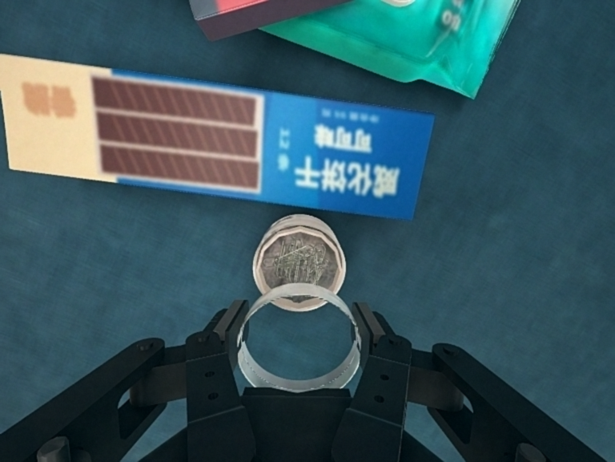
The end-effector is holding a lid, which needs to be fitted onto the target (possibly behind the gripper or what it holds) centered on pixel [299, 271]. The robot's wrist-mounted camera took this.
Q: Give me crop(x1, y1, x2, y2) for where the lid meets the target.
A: crop(200, 180, 430, 410)
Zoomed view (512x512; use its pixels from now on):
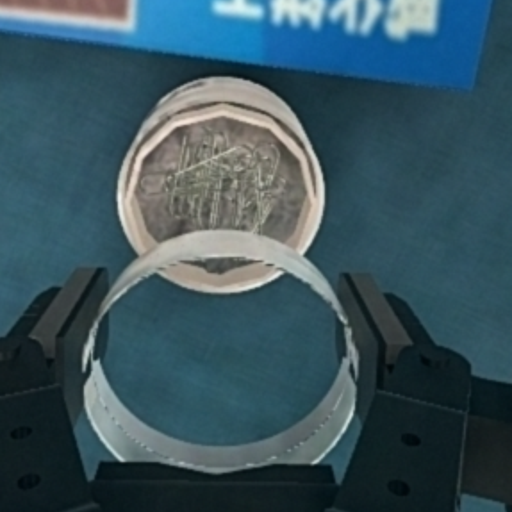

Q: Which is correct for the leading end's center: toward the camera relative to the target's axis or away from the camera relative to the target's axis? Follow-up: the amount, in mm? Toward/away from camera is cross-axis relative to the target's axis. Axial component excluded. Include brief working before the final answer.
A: Leading end at (221, 343), target at (221, 204)
Gap along the axis ≈ 26.7 mm
Pushed straight on, it lands at (221, 286)
Its miss has a component of 81.8 px away from the camera
Scale that way ≈ 3.46 px/mm
Offset = 81.8 / 3.46 = 23.6 mm
So: away, 23.6 mm

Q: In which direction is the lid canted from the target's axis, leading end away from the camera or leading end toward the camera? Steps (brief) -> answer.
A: If it were straight, the lid would be seen about 33° from end-on
It's seen about 35° from end-on
Its rear end leans 35 - 33 = 2° away from the camera, so its leading end points toward the camera
So: toward

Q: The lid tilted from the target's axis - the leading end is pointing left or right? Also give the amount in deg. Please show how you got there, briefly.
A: Leading end at (221, 343)
10 mm back along its center line: (220, 372)
If it were straight, that would be at (221, 370)
The difference has a component of 0.5 px left
At about 4.68 px/mm, that's 0.5 / 4.68 = 0.1 mm
Its rear end leans asin(0.1 / 10) = 1° that way, so its leading end points right
So: right, 1°

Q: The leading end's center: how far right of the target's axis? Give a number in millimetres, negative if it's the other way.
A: 0.2
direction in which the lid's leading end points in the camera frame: [-0.02, -0.25, 0.97]
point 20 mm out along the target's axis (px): (221, 235)
